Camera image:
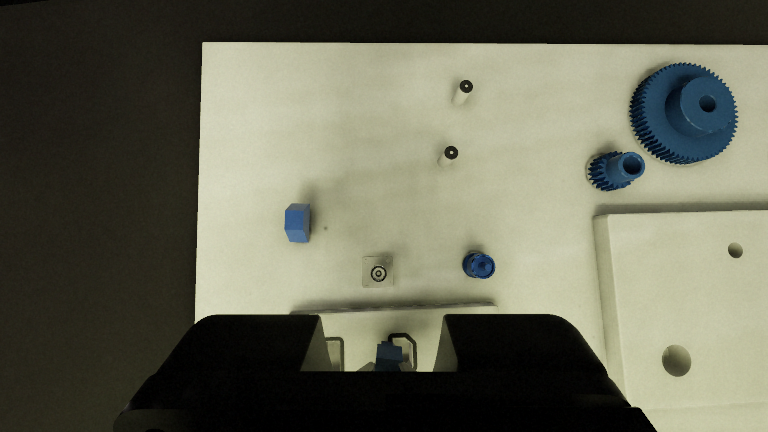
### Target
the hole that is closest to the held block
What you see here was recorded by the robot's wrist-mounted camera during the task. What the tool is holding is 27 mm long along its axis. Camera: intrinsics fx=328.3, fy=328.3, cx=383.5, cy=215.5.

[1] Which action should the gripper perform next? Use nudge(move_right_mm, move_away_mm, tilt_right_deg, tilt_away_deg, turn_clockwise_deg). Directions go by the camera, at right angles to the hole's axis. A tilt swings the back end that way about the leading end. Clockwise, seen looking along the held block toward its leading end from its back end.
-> nudge(8.0, 3.0, 5, -4, 0)

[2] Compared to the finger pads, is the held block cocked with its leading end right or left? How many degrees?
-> 0°

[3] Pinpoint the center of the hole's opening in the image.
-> (402, 356)

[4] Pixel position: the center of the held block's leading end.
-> (387, 357)

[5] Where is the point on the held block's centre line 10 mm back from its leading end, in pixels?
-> (387, 365)

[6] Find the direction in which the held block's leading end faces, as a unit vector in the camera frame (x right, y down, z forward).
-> [0.01, 0.01, 1.00]

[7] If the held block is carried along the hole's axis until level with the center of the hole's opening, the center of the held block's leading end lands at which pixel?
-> (386, 355)

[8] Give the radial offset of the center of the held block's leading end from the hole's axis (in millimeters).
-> 8.5
